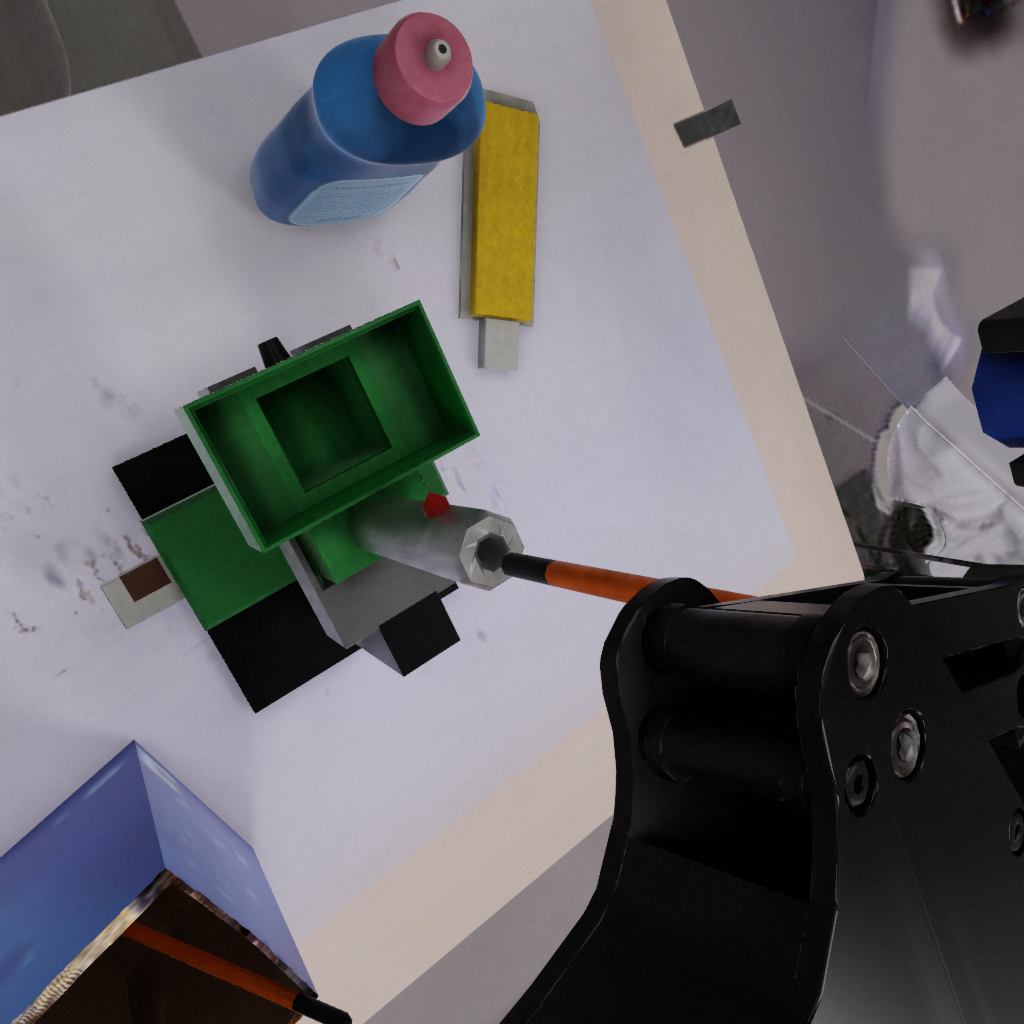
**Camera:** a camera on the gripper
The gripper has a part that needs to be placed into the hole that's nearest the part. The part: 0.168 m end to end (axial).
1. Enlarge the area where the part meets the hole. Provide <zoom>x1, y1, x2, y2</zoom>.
<zoom>460, 500, 570, 610</zoom>
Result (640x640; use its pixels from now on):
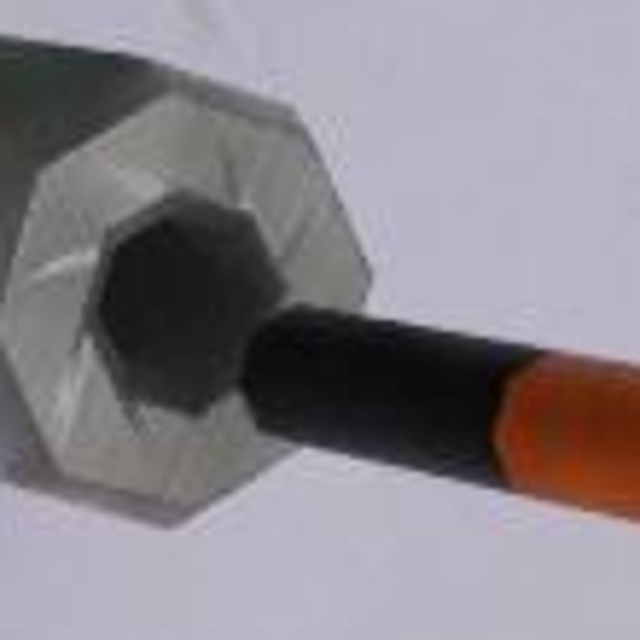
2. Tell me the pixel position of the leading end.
x=272, y=369
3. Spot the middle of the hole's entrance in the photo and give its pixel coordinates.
x=187, y=302
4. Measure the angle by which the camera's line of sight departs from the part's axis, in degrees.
30.1
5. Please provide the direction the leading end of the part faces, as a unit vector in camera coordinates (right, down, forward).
[-0.50, -0.05, 0.87]
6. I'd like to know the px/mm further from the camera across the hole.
16.7
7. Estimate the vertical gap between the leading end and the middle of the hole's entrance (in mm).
6
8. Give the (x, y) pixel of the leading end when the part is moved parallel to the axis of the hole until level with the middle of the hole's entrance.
x=222, y=356
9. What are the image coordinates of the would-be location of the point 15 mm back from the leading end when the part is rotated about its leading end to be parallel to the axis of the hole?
x=412, y=405
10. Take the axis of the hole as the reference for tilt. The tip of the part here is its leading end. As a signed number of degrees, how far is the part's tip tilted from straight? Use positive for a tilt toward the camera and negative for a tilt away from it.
+1.5°
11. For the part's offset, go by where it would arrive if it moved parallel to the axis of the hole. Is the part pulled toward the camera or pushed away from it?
pushed
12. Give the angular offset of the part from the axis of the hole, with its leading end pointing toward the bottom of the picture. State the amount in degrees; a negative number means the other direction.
1.5
